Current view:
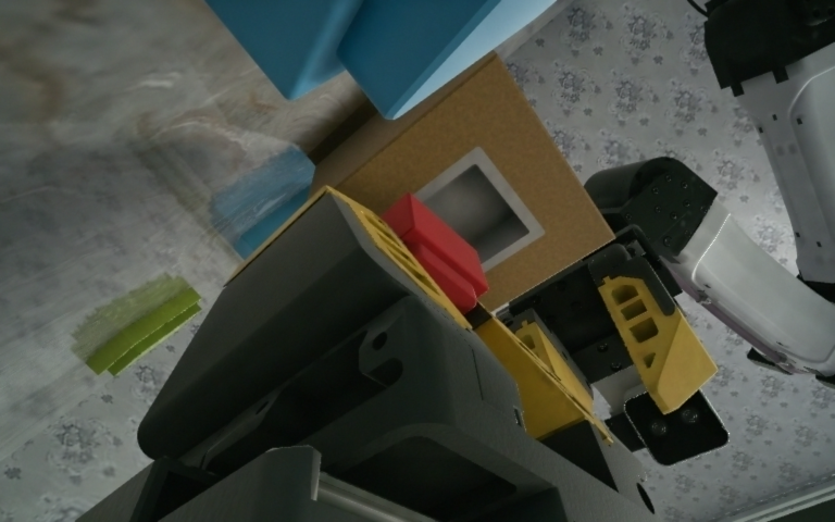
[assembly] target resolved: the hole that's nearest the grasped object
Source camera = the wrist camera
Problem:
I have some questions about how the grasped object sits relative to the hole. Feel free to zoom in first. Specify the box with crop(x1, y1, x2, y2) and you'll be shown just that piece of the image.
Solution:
crop(210, 30, 610, 430)
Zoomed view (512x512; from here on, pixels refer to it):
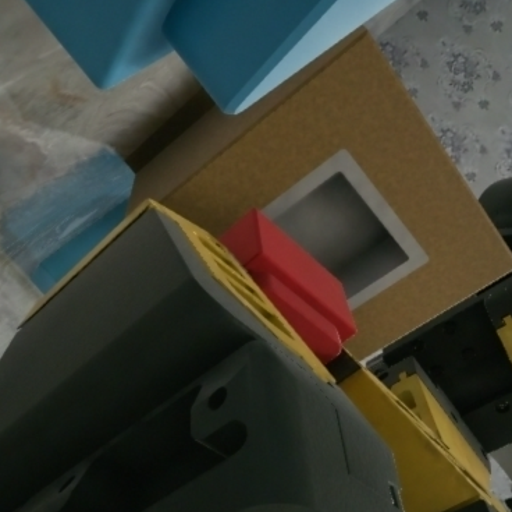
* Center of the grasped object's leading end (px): [253, 287]
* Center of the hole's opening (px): [323, 254]
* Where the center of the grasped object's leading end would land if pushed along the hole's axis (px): [249, 249]
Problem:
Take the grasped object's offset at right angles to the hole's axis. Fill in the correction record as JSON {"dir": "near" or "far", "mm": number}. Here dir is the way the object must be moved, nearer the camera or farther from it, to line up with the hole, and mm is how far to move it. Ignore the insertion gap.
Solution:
{"dir": "far", "mm": 6.1}
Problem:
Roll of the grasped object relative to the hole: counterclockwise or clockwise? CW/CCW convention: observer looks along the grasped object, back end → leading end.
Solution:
Counterclockwise
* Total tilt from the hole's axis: 1 degree
